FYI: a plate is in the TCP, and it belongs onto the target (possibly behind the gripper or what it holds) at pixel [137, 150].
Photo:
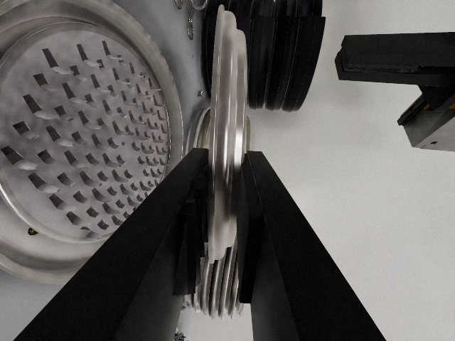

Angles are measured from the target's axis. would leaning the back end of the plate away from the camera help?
no
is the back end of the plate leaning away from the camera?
yes
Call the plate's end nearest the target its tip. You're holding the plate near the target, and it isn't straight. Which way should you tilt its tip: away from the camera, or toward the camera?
away
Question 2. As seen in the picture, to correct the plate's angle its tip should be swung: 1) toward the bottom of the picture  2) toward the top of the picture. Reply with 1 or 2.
2
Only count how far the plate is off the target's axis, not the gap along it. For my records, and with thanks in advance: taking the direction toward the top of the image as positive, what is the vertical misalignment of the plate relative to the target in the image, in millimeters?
+8.4 mm
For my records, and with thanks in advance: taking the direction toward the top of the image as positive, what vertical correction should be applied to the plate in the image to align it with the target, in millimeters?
-8.4 mm
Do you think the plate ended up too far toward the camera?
No
